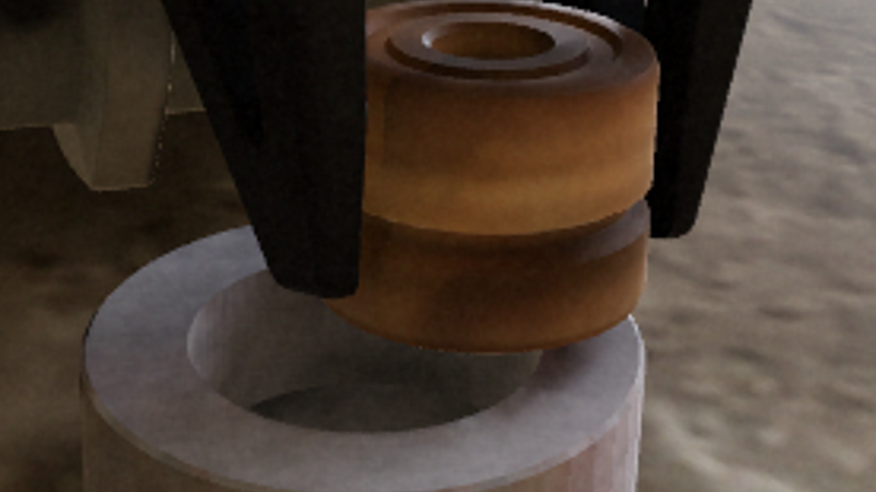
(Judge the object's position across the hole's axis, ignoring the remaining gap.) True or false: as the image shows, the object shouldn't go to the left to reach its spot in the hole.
False
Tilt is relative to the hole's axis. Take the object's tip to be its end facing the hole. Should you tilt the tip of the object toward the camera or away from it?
away
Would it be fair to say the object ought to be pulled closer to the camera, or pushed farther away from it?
pulled
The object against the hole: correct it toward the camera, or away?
toward the camera
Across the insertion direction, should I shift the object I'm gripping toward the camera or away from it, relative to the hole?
I should shift it toward the camera.
